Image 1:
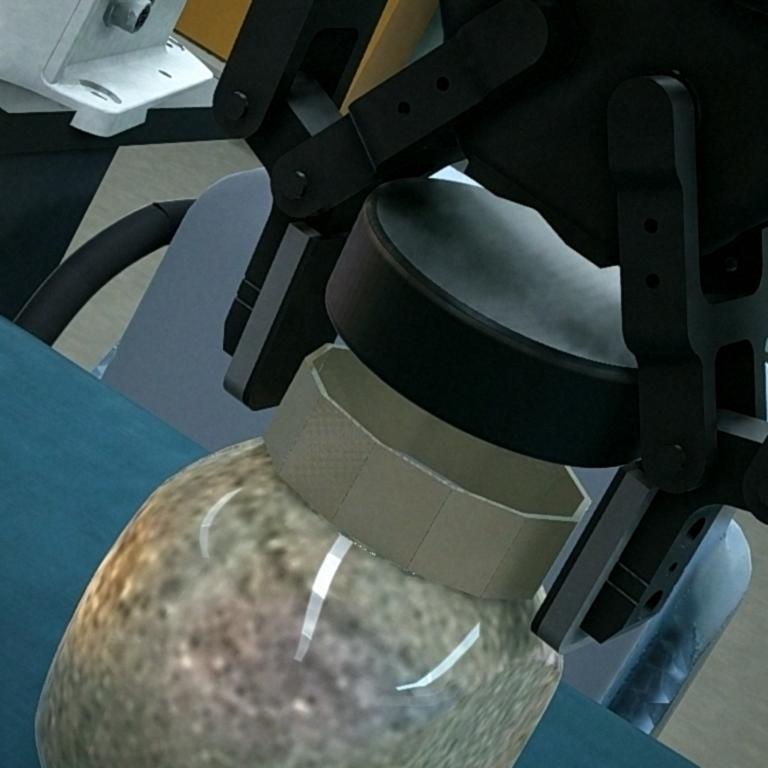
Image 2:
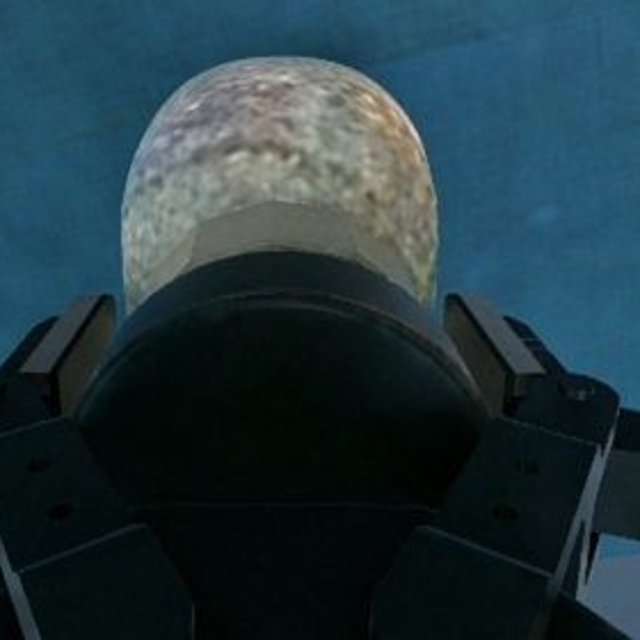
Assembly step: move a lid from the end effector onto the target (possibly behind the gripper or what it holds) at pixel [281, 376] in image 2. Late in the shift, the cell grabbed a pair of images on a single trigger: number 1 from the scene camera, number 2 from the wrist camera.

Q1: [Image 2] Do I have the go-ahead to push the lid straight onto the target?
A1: Not yet. Swing the lid's back end 8° away from the camera, pivoting on its leading end. Then guide it straight on.
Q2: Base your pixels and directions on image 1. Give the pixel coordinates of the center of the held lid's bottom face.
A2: (490, 365)
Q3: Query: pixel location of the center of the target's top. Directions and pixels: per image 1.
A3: (449, 430)
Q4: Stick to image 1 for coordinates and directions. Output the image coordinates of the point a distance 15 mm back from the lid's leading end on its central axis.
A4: (524, 295)
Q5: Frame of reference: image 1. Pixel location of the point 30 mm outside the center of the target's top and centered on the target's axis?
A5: (529, 290)
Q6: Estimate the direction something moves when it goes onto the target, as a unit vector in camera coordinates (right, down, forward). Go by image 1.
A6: [-0.47, 0.84, 0.28]
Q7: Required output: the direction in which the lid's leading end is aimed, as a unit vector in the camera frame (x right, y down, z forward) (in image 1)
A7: [-0.39, 0.82, 0.41]
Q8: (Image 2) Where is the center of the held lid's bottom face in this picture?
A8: (280, 429)
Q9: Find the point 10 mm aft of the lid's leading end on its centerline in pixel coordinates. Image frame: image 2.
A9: (281, 464)
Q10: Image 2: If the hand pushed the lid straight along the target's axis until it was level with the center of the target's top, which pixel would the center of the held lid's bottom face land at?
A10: (279, 378)
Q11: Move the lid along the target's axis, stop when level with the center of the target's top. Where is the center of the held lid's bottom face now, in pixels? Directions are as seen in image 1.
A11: (452, 431)
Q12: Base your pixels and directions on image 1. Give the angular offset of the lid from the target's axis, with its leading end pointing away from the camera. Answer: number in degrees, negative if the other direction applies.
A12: 8
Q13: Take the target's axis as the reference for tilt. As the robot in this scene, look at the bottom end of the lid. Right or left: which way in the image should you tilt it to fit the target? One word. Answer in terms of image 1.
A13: left
